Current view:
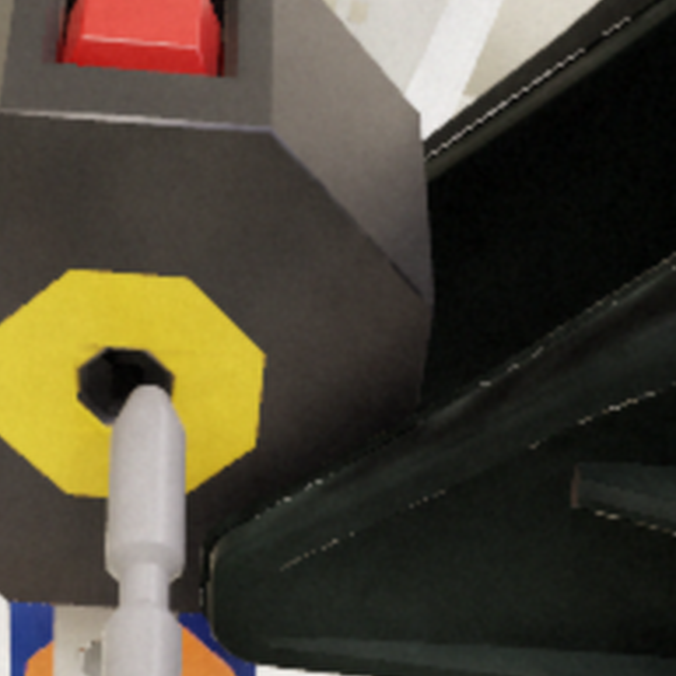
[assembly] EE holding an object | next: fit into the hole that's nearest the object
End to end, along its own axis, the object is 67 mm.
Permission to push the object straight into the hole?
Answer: No. Tilt the object's tail end 13.4 degrees towards the camera, pivoting on its leading end. Shift the object 1.9 mm left and 2.2 mm away from the camera. Then push it straight in.

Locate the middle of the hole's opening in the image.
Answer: [125, 390]

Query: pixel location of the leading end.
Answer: [149, 395]

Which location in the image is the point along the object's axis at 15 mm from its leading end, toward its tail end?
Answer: [145, 551]

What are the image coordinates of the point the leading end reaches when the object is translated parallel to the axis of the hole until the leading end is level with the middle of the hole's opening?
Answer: [150, 369]

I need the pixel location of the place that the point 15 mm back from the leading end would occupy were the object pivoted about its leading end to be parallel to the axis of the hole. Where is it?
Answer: [143, 519]

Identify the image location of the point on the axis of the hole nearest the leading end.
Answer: [124, 415]
